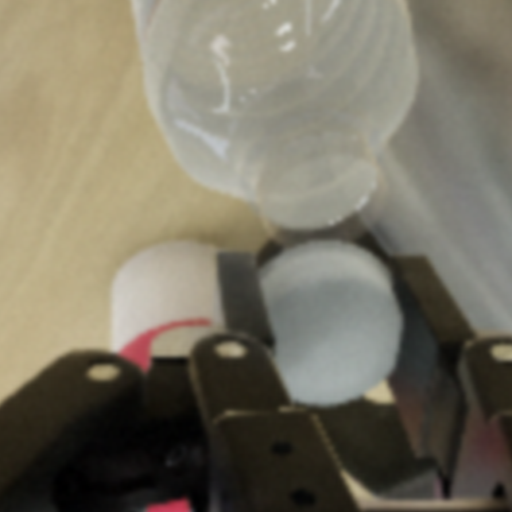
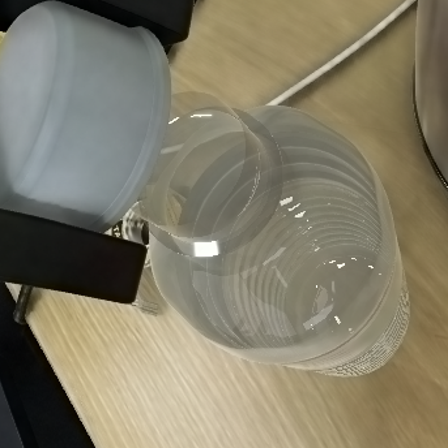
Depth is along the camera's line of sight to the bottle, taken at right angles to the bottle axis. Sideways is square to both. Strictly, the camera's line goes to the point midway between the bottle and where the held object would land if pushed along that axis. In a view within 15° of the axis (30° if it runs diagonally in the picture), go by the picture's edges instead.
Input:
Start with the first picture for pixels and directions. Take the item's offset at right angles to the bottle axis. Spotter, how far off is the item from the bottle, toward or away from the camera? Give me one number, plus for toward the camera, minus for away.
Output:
-2 mm

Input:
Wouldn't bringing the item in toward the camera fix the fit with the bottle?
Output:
Yes

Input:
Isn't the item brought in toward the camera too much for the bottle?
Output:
No

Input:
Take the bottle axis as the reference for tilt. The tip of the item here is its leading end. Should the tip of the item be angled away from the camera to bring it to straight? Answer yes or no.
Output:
no

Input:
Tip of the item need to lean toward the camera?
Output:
Yes

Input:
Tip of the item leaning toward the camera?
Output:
No

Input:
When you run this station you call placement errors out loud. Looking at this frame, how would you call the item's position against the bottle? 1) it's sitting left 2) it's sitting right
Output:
1

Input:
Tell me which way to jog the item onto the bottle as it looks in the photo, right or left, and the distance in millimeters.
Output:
Right, 7 millimeters

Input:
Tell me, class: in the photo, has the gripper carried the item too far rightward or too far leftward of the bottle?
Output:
It has carried it too far leftward.
